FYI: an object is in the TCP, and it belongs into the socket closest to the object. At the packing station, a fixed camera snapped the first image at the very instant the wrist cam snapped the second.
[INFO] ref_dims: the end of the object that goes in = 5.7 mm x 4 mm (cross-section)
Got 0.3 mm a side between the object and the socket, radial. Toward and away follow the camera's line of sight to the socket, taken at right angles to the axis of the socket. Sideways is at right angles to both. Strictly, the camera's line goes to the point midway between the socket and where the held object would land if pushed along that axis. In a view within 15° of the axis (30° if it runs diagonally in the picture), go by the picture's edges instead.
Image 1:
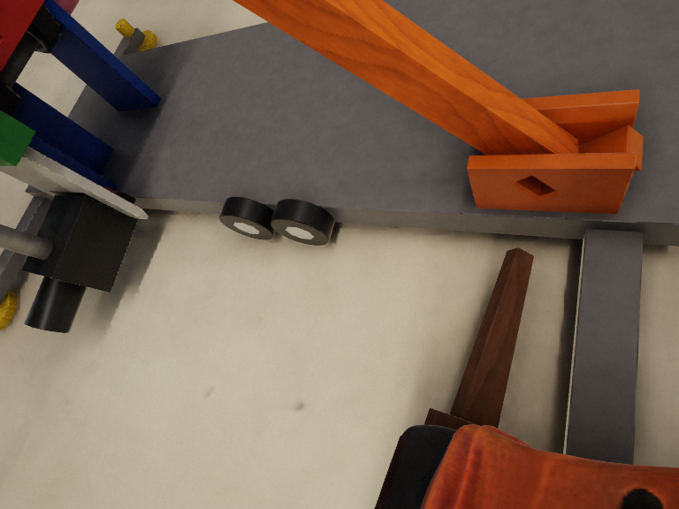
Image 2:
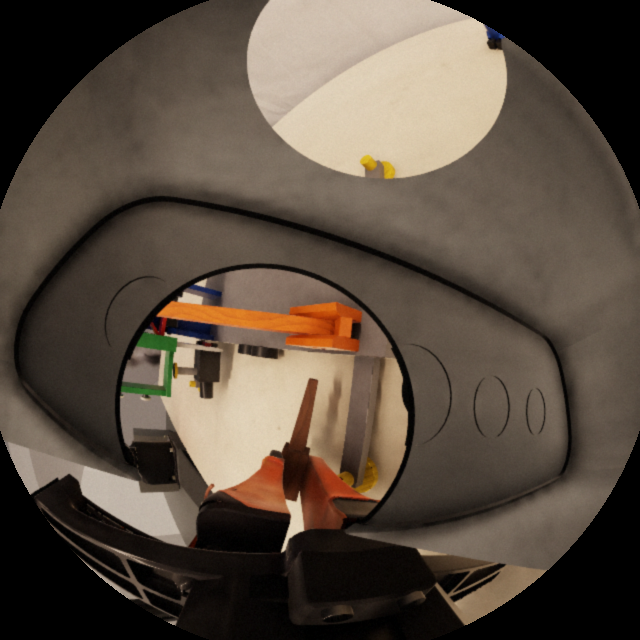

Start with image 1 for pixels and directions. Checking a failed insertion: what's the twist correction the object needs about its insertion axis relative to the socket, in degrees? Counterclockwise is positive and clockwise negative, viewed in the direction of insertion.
-8.9°
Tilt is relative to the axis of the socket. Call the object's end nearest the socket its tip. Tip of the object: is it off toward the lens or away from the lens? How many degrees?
Away from the lens, 4.4°
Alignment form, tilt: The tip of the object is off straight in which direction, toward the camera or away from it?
The tip is off straight by 4.4° away from the camera.
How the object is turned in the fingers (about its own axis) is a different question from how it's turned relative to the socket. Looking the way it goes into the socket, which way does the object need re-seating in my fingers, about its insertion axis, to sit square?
Clockwise
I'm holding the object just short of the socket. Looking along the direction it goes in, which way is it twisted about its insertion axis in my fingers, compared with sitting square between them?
Counterclockwise
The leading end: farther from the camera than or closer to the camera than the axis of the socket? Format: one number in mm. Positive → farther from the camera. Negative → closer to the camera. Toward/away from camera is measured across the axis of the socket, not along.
+1.6
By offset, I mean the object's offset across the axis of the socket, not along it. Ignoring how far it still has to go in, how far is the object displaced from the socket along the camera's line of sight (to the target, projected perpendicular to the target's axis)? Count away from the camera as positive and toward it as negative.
+1.6 mm
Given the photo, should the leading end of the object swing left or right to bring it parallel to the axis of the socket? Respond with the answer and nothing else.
left
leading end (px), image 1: [520, 252]
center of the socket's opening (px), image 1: [535, 188]
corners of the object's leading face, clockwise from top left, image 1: [506, 249], [518, 246], [535, 256], [522, 259]
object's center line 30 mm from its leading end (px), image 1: [485, 377]
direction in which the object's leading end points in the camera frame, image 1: [0.38, -0.88, 0.30]
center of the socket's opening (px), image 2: [316, 347]
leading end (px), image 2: [313, 379]
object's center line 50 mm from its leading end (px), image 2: [293, 463]
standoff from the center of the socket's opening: 16.3 mm
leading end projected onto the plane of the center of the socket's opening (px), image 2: [316, 347]
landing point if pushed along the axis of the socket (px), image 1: [528, 191]
